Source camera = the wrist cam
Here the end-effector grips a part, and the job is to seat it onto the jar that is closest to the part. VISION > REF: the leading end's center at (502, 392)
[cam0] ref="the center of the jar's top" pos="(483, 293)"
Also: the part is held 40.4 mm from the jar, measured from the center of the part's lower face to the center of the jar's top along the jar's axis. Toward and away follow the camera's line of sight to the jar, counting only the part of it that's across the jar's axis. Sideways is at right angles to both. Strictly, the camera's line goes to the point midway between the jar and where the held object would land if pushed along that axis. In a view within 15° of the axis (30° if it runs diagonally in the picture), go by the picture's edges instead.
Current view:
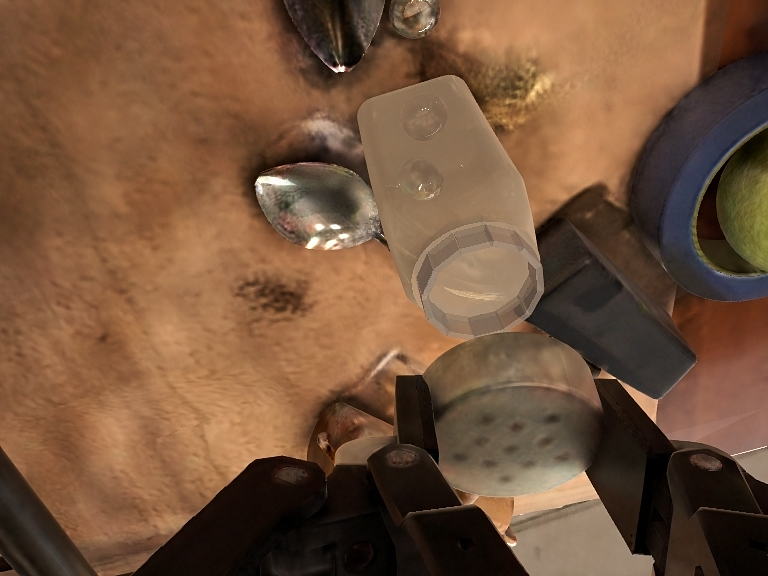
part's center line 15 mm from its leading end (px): (512, 443)
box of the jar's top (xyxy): [422, 240, 544, 341]
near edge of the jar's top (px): (465, 246)
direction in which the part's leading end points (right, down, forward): [-0.01, -0.63, 0.78]
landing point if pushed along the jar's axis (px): (463, 287)
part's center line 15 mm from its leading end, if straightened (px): (521, 441)
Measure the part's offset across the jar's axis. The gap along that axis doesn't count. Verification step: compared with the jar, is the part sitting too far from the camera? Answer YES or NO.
NO
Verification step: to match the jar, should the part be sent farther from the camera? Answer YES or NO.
YES
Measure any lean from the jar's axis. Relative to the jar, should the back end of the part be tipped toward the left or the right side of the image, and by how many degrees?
Toward the right side, 7.4 degrees
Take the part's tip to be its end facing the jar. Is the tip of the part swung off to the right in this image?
Yes.
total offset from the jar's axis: 6.7 mm
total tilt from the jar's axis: 7.6 degrees
